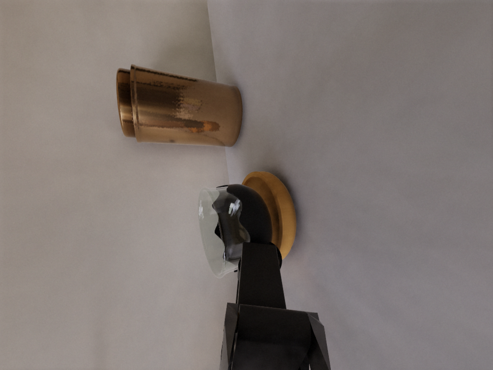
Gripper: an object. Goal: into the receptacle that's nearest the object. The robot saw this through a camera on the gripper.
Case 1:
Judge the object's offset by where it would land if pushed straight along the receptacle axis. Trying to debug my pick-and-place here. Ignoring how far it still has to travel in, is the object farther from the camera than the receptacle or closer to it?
Closer

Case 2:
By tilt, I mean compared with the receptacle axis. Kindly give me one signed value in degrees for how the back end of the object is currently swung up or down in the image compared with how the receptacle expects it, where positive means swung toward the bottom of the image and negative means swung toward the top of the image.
+4.2°
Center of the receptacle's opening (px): [255, 217]
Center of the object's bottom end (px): [257, 220]
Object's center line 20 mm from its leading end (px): [238, 224]
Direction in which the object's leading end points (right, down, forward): [0.89, -0.12, 0.44]
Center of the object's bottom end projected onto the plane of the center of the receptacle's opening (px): [260, 219]
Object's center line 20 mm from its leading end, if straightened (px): [237, 222]
